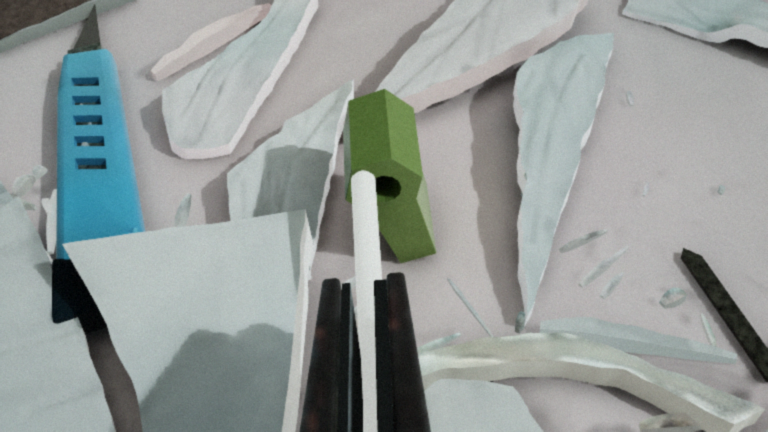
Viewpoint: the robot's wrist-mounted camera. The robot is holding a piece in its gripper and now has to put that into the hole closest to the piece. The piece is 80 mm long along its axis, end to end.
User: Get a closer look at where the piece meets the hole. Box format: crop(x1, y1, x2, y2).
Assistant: crop(240, 40, 460, 260)
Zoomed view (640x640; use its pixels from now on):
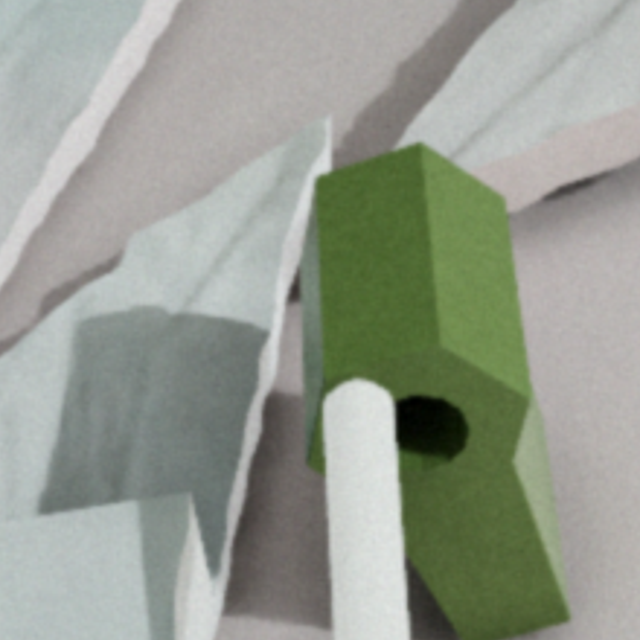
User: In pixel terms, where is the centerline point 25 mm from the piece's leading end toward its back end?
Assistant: [370, 608]
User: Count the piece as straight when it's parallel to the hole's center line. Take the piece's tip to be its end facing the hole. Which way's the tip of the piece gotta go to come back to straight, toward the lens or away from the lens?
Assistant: Away
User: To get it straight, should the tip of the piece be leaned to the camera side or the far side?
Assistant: Lean it 13° to the far side.
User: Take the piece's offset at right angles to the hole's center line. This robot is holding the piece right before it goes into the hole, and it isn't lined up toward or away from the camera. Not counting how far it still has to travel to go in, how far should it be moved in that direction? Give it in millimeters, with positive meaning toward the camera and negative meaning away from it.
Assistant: -11.6 mm
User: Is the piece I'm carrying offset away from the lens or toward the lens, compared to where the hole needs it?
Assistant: It's offset toward the lens.
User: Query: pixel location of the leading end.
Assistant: [357, 391]
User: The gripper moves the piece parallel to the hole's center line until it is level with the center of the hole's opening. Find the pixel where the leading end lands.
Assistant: [355, 353]
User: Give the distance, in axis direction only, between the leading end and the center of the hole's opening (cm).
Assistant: 0.57 cm
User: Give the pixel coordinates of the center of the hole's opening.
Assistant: [418, 433]
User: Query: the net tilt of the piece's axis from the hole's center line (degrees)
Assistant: 13°
